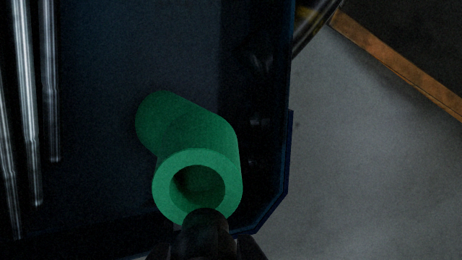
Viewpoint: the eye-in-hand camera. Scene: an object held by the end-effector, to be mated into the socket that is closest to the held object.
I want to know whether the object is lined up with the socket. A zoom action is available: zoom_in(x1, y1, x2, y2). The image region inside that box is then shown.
zoom_in(120, 90, 290, 260)
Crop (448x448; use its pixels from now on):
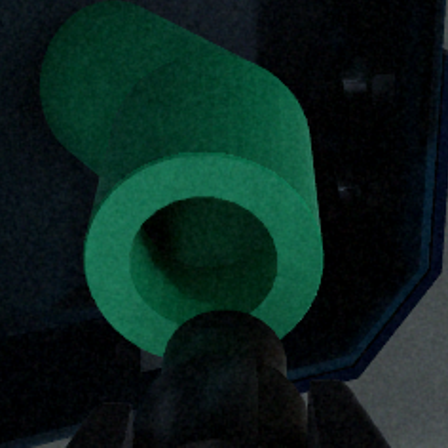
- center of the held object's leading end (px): (224, 360)
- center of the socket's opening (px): (203, 263)
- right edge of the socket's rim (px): (278, 266)
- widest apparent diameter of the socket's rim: 149 px
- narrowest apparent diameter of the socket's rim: 131 px
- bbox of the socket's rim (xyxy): [129, 196, 277, 327]
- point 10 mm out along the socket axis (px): (200, 307)
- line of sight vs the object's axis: 33°

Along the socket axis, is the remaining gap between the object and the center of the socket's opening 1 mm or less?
no
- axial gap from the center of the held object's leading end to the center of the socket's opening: 24.0 mm
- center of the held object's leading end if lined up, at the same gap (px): (196, 379)
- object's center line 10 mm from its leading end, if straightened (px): (223, 419)

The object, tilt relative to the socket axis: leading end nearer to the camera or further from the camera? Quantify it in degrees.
1° further

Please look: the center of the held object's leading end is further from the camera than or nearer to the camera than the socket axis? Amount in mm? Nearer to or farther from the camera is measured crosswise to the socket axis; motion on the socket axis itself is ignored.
2.5 mm nearer

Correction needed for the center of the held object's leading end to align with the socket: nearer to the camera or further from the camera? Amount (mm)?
2.5 mm further

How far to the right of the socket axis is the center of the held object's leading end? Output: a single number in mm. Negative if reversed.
2.8
